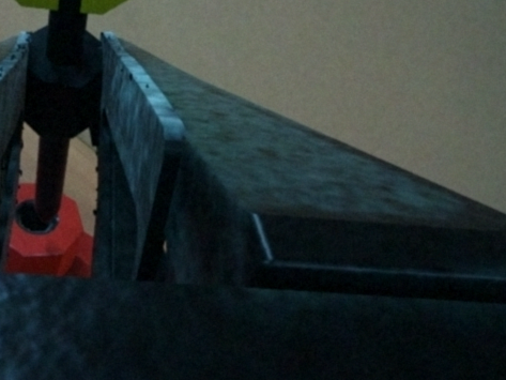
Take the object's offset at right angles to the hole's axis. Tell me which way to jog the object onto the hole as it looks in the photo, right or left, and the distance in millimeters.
Left, 2 millimeters
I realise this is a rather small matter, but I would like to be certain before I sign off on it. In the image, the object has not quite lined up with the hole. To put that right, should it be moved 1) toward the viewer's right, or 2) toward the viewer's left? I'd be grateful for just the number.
2
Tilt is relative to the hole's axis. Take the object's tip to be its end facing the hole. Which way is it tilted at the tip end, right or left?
right
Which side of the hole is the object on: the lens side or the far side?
the lens side
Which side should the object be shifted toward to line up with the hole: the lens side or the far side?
the far side
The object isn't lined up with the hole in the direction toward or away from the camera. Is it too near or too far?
Too near
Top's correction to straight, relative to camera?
13° away from the camera.
